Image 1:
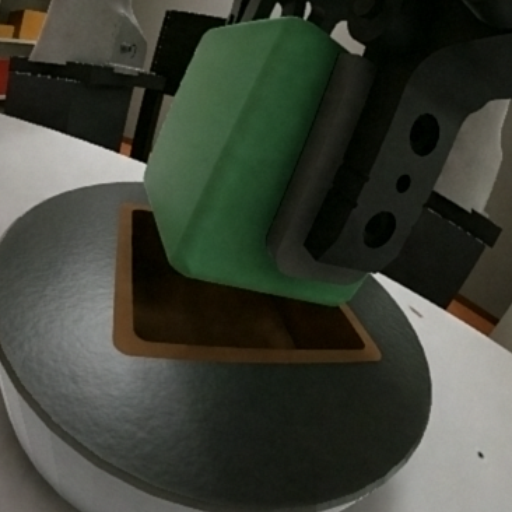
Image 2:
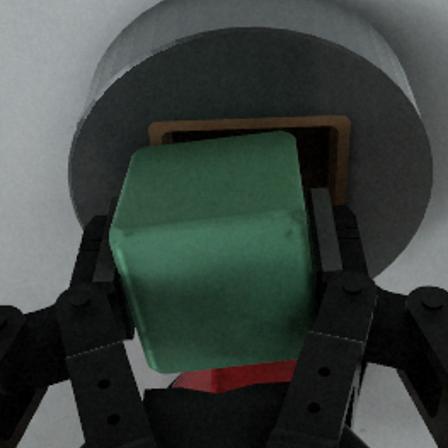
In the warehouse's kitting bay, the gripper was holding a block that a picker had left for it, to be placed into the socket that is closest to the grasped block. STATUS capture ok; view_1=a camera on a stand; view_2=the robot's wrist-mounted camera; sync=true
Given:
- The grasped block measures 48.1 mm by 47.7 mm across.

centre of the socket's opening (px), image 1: (238, 270)
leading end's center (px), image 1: (236, 239)
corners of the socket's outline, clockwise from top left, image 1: (131, 207), (287, 236), (369, 349), (133, 340)
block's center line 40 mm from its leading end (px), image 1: (309, 100)
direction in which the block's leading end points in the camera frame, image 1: [-0.40, 0.79, 0.47]
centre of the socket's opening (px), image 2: (253, 198)
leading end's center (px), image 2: (225, 206)
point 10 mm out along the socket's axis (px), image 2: (254, 219)
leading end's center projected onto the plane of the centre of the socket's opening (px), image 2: (226, 198)
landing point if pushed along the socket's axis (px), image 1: (231, 251)

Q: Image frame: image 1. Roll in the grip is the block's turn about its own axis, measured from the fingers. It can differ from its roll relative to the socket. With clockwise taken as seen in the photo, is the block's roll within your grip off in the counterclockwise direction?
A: Yes

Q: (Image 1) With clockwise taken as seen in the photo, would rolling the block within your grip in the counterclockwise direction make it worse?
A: Yes

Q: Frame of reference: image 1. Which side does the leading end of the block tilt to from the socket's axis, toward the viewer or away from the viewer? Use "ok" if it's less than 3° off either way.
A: toward

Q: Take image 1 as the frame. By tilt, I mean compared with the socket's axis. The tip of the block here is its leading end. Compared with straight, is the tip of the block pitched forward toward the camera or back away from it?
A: The tip is pitched forward toward the camera.

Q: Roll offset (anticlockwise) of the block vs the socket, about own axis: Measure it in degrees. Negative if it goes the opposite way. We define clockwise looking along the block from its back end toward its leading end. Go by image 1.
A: 5.3

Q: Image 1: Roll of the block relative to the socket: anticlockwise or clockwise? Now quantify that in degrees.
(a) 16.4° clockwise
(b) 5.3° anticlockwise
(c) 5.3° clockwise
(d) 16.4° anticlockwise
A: b

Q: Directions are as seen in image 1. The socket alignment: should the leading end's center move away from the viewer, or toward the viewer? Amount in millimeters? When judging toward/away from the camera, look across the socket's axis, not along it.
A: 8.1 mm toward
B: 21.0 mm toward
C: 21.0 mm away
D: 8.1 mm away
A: A

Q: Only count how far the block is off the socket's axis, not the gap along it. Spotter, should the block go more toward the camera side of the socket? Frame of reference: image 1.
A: Yes

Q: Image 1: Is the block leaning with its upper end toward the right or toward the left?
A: Its upper end is leaning toward the right.

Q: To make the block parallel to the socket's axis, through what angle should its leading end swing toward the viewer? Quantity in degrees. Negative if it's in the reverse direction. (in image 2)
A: 8.3
